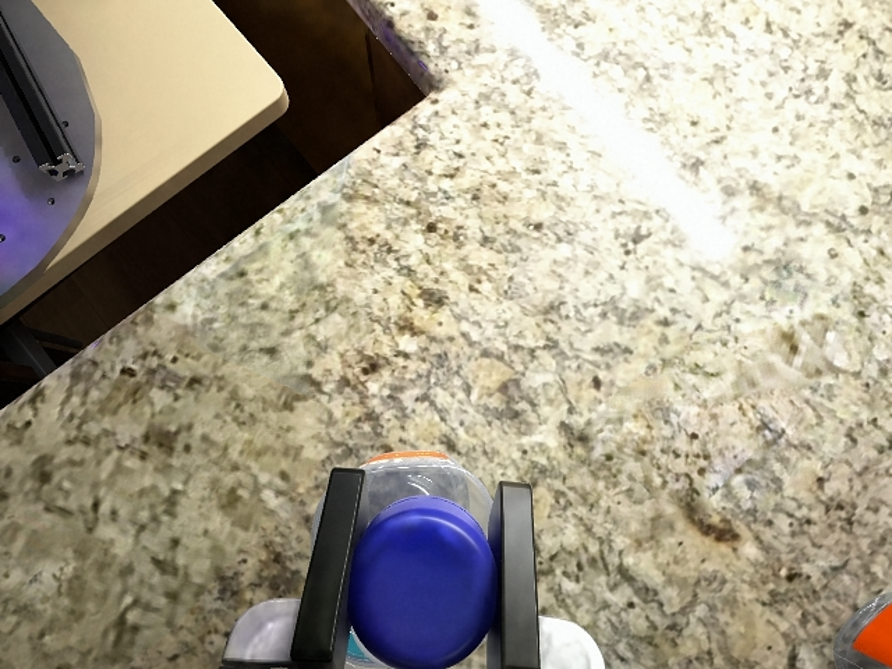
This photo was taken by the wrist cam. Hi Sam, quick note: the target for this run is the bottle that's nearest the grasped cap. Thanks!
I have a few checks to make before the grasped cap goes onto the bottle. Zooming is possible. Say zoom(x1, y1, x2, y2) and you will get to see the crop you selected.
zoom(250, 320, 570, 640)
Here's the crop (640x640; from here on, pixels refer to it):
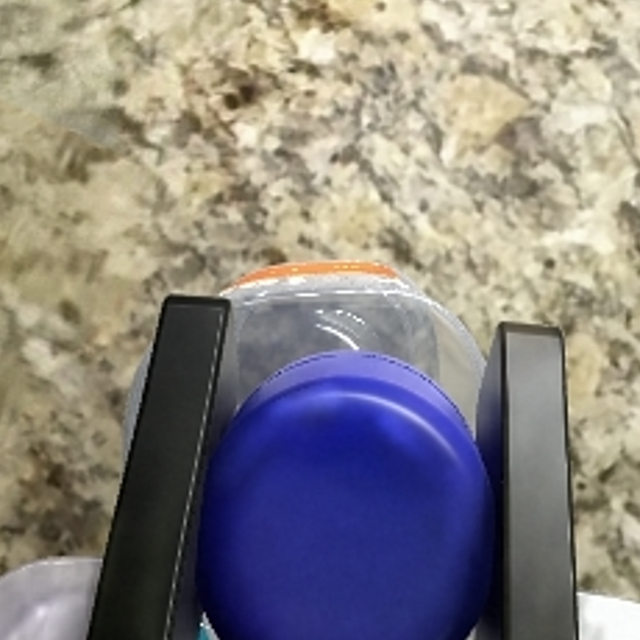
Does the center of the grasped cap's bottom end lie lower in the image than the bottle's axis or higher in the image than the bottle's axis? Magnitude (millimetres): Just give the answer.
12.3 mm higher
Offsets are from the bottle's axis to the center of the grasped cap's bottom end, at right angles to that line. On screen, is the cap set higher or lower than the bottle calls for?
higher
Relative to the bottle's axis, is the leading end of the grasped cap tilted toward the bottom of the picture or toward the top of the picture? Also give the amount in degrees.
0 degrees
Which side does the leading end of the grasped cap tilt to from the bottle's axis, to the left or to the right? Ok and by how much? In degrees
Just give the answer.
2 degrees right
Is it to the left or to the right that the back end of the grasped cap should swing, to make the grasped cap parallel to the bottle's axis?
Right
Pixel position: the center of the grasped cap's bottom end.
[348, 489]
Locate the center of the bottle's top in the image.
[304, 584]
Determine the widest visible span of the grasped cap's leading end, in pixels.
287
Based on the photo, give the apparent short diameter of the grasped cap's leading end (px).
269
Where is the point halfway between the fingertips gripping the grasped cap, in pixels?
[359, 347]
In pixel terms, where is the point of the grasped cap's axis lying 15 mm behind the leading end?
[345, 526]
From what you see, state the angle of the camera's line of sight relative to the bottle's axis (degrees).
17
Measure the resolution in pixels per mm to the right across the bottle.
8.4
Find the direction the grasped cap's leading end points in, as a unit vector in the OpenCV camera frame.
[-0.02, 0.17, 0.99]
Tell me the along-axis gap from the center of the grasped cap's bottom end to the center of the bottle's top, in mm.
7.1
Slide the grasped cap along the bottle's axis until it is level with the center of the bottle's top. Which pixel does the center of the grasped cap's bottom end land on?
[347, 475]
